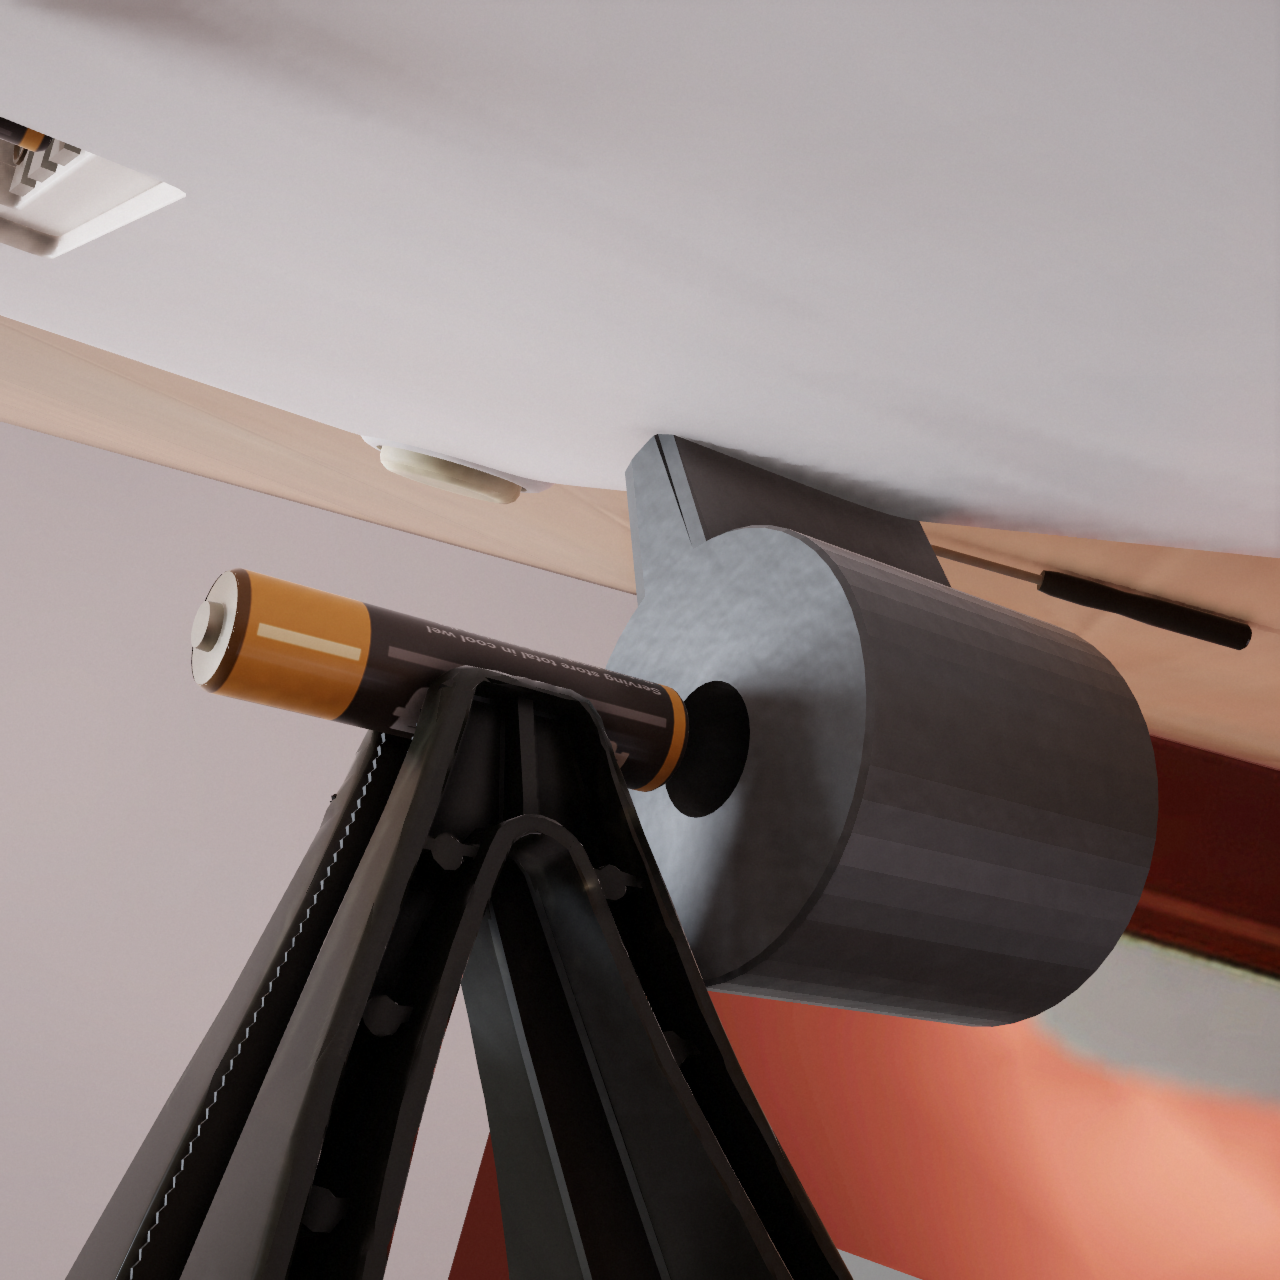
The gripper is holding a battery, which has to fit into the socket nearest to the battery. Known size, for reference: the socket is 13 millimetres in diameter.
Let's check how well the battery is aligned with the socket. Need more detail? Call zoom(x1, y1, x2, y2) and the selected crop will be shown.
zoom(320, 440, 900, 1020)
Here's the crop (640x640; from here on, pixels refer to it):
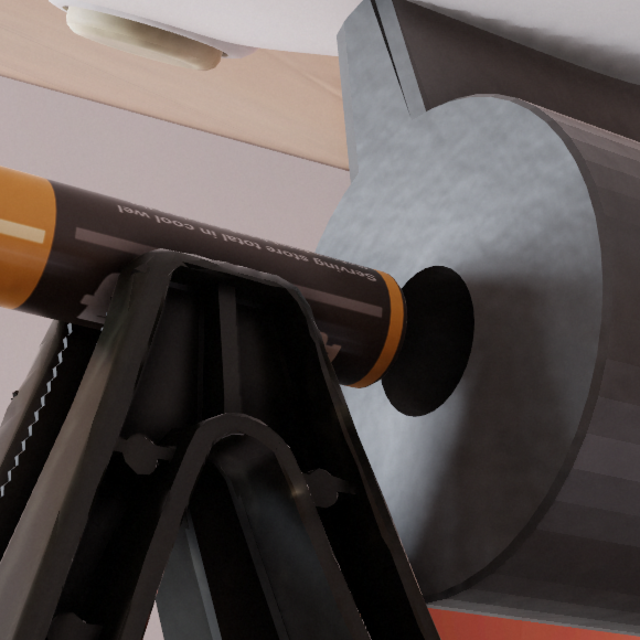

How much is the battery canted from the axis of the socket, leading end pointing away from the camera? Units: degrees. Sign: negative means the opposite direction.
0

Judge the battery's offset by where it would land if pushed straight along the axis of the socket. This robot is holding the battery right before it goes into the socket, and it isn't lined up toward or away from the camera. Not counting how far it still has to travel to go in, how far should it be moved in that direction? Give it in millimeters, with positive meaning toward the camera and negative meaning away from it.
+3.2 mm

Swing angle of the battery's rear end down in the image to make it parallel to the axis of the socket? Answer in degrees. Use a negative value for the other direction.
0

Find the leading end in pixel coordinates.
(375, 331)

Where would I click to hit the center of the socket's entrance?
(424, 340)

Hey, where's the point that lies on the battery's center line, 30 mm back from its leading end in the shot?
(57, 251)

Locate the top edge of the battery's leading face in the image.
(389, 273)

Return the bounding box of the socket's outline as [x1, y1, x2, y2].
[379, 265, 473, 416]

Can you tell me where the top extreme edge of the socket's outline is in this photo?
(443, 265)

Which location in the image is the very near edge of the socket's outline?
(471, 351)

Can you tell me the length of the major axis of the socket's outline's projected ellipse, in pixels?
154 px

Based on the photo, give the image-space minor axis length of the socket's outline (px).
91 px

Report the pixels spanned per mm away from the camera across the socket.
7.0

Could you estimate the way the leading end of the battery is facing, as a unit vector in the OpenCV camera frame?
[0.81, 0.24, 0.54]

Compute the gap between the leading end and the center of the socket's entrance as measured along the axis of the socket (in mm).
2.9 mm

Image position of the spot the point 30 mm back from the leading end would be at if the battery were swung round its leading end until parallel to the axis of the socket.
(57, 253)

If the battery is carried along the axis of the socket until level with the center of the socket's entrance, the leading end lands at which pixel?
(402, 338)
